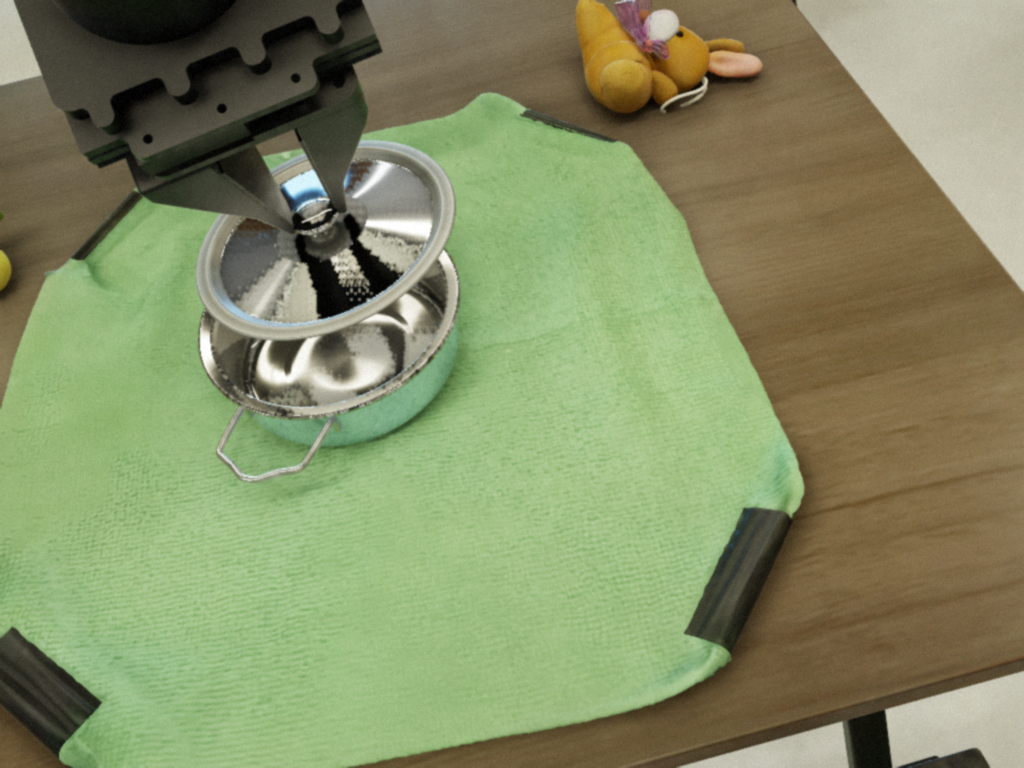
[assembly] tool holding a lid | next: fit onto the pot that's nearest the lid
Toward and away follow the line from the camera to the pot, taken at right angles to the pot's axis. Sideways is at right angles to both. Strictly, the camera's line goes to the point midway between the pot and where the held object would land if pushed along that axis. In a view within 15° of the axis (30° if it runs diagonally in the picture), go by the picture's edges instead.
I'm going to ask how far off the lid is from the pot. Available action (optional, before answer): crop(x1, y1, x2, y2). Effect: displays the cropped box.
crop(100, 40, 550, 490)
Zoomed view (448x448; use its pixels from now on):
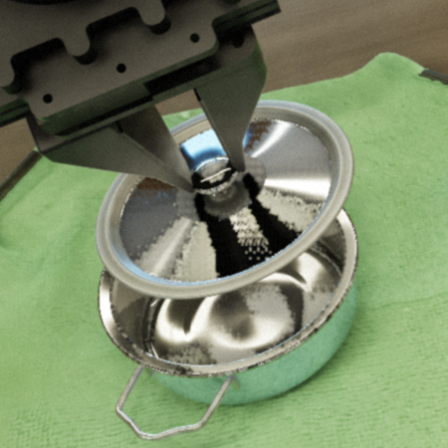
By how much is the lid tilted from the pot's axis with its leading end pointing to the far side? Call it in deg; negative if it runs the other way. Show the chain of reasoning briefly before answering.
Leading end at (225, 195)
10 mm back along its center line: (214, 176)
If it were straight, that would be at (216, 175)
The difference has a component of 0.7 px to the far side
At about 1.85 px/mm, that's 0.7 / 1.85 = 0.4 mm
Its rear end leans asin(0.4 / 10) = 2° that way, so its leading end points to the near side
Answer: -2
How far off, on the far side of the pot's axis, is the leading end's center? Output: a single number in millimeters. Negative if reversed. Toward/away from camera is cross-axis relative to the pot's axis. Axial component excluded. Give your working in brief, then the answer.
Leading end at (225, 195), pot at (227, 265)
Gap along the axis ≈ 21.8 mm
Pushed straight on, it lands at (242, 236)
Its miss has a component of 20.6 px to the far side
Scale that way ≈ 1.86 px/mm
Offset = 20.6 / 1.86 = 11.1 mm
Answer: 11.1
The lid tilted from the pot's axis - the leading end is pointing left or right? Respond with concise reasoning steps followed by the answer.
Leading end at (225, 195)
10 mm back along its center line: (214, 176)
If it were straight, that would be at (216, 175)
The difference has a component of 2.3 px left
At about 2.84 px/mm, that's 2.3 / 2.84 = 0.8 mm
Its rear end leans asin(0.8 / 10) = 5° that way, so its leading end points right
Answer: right
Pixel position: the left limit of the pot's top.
(98, 317)
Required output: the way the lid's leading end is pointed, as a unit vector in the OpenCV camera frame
[0.22, 0.58, 0.78]
